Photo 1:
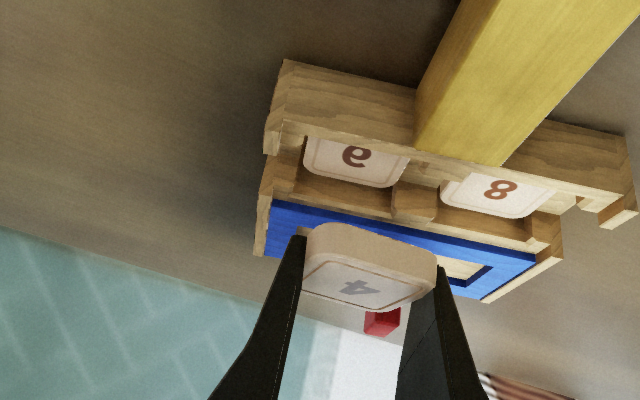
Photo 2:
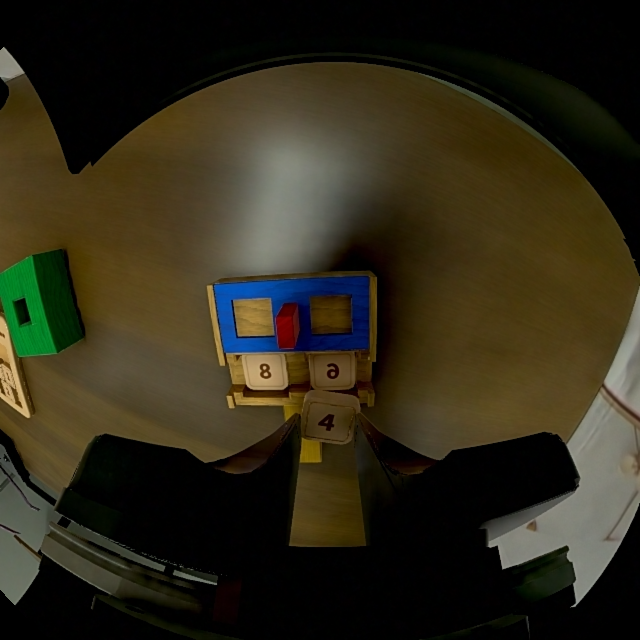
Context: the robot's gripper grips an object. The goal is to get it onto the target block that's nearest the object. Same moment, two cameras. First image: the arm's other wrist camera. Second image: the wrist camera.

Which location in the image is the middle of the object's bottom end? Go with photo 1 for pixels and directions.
(359, 256)
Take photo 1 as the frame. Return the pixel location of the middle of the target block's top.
(356, 156)
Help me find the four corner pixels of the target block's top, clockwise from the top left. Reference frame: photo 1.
(313, 113), (423, 138), (392, 191), (300, 172)
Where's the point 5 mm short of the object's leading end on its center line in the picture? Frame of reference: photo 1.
(356, 277)
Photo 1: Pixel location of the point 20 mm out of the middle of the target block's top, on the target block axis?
(347, 221)
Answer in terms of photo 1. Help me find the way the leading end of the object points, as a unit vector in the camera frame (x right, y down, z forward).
[0.16, -0.87, 0.47]
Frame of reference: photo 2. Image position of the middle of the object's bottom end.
(328, 414)
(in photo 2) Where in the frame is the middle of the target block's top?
(332, 371)
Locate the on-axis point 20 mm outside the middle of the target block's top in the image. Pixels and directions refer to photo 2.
(333, 388)
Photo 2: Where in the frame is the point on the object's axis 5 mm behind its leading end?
(328, 419)
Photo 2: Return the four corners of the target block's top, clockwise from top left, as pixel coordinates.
(307, 350), (355, 348), (355, 389), (310, 391)
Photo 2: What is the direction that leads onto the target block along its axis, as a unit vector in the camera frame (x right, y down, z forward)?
[0.02, -0.31, 0.95]
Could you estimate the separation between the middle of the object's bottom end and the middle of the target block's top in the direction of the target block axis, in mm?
32.4 mm
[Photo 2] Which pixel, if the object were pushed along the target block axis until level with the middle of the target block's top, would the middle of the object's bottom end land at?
(328, 383)
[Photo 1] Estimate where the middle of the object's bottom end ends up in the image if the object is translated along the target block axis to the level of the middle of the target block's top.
(373, 141)
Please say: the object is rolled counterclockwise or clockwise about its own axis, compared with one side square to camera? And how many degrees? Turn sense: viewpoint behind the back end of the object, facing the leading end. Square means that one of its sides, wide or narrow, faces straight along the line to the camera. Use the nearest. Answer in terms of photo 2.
Clockwise, 11°
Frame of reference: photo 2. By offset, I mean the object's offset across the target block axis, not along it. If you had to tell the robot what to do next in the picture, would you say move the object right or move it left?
I'd say move it right.
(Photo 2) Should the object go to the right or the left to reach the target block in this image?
The right
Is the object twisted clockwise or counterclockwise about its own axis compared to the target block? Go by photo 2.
Clockwise
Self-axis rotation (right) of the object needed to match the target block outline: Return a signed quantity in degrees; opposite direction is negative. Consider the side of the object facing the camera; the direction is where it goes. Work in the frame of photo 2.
-13
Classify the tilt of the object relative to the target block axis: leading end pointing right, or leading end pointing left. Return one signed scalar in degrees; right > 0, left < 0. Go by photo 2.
0
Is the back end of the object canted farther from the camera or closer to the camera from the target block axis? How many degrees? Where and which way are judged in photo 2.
Closer, 1°
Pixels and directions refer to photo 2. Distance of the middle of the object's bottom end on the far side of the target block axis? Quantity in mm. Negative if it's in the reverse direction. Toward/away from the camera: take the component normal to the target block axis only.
+8.4
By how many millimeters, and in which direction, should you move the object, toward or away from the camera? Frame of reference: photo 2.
8.4 mm toward the camera
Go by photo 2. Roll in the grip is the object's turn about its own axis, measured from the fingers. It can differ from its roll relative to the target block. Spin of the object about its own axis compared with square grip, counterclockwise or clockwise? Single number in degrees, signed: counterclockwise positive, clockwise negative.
-12
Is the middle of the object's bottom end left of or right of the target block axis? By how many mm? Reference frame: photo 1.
Right, 4.0 mm
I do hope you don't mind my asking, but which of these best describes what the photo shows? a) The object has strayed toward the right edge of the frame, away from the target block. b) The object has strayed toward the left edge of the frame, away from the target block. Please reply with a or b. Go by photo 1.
a
